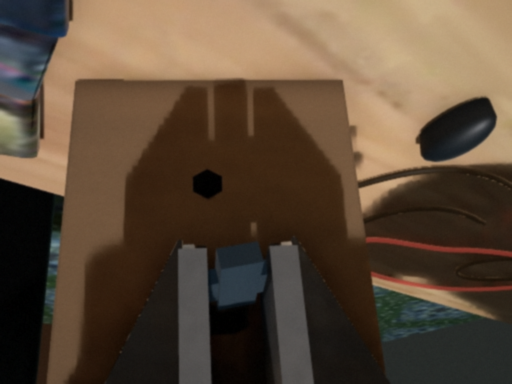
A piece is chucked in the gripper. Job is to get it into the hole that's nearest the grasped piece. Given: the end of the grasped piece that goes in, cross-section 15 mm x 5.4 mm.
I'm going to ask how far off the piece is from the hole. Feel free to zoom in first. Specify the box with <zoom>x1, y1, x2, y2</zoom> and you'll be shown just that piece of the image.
<zoom>80, 154, 310, 384</zoom>
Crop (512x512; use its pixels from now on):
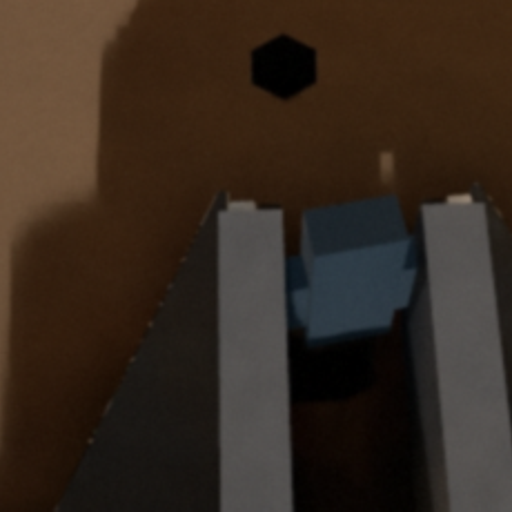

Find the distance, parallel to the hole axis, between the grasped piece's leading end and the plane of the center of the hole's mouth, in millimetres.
Unclear from nearly end-on: about 0 to 12 mm. A look from the side would settle it.

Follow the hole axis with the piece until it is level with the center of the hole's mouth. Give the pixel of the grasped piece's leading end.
(341, 339)

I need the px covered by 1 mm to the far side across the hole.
8.8

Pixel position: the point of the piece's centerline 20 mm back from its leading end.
(353, 238)

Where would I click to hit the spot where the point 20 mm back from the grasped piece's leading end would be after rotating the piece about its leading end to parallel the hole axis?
(351, 257)

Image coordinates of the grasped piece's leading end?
(343, 318)

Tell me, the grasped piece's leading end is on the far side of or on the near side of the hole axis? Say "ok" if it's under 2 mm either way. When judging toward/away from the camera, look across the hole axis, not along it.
far side

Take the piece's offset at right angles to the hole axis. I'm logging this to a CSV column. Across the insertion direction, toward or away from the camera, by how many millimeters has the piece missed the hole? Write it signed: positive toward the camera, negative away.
-2.8

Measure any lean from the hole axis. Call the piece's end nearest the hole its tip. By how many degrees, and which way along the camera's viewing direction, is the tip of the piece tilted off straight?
5° toward the camera

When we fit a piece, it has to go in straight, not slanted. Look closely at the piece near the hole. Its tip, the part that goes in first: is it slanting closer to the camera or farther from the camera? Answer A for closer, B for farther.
A

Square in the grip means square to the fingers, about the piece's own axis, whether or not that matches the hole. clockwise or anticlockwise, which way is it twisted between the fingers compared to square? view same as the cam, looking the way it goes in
anticlockwise

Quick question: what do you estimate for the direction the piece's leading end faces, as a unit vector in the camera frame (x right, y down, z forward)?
[-0.07, 0.53, 0.85]

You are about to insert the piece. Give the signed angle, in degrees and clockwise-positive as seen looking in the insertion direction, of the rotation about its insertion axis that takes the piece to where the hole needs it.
+10°

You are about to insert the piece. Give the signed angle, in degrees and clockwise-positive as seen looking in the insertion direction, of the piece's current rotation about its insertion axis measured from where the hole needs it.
-10°

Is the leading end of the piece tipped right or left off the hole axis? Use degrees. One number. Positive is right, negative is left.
0

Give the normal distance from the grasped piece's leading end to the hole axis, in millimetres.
6.2 mm
